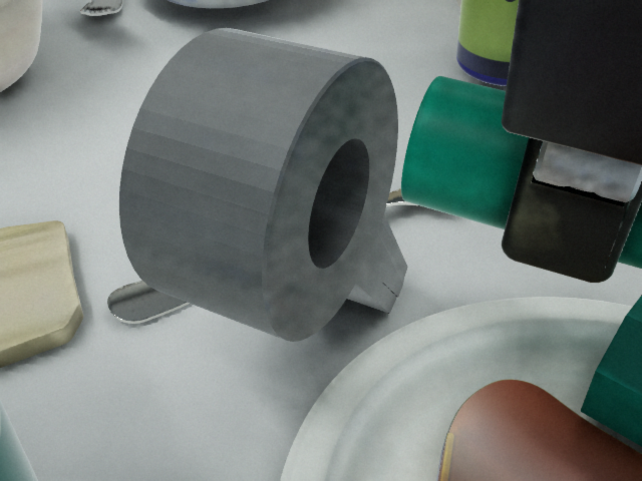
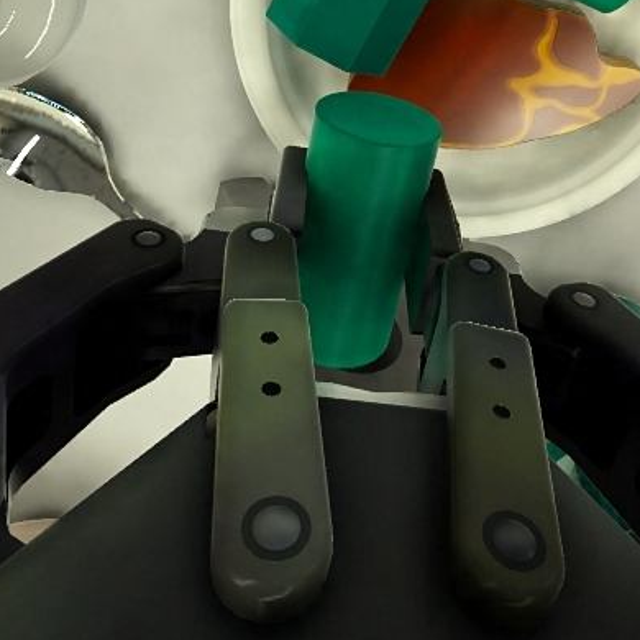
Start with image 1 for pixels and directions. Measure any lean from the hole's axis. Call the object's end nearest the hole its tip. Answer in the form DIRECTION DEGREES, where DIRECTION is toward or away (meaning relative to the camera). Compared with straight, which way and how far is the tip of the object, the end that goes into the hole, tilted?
toward 7

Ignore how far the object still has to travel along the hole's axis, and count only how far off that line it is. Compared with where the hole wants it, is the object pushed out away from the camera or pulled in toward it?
Pulled in

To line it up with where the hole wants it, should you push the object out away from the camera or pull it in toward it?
Push out

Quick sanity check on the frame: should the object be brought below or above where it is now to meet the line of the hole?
Below
